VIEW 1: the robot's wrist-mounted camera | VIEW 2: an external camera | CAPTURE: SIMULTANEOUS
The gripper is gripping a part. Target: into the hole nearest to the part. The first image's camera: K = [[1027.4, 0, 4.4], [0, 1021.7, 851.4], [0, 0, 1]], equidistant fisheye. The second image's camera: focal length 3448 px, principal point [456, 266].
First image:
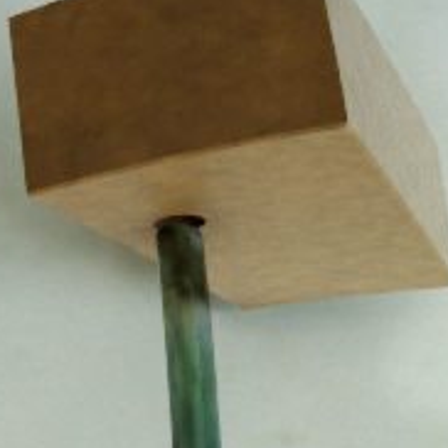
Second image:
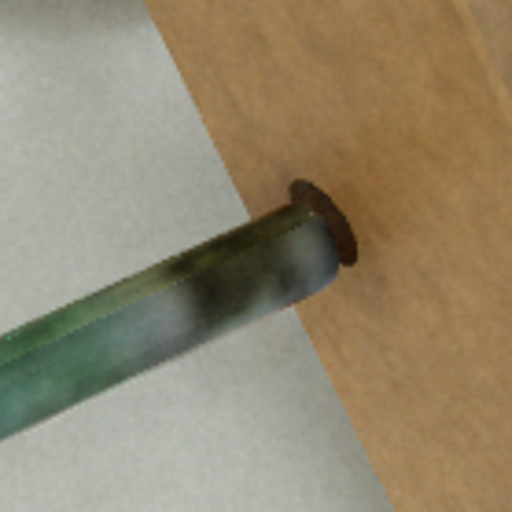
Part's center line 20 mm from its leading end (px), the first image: [186, 327]
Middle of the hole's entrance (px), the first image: [179, 223]
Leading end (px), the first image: [178, 230]
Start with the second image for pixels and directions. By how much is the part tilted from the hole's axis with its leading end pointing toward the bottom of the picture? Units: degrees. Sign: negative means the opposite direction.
9
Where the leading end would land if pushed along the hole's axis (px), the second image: [324, 236]
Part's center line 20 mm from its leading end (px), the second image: [138, 324]
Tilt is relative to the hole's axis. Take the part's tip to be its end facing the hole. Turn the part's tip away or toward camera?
toward
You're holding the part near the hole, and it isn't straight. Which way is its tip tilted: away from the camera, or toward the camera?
away
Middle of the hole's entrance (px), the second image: [323, 223]
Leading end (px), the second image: [318, 241]
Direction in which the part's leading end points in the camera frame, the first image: [-0.02, -1.00, -0.06]
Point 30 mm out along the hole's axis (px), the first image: [196, 382]
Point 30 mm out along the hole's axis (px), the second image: [62, 408]
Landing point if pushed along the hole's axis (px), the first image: [178, 226]
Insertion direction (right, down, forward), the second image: [0.73, -0.54, 0.43]
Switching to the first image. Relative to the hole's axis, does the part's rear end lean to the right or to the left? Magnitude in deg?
Left, 1°
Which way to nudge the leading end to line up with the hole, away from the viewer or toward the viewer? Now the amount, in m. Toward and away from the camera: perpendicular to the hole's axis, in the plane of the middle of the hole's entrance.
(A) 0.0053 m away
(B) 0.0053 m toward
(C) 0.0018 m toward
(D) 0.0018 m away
C
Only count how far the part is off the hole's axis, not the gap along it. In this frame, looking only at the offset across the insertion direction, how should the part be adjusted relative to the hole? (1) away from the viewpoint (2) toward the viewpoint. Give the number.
2
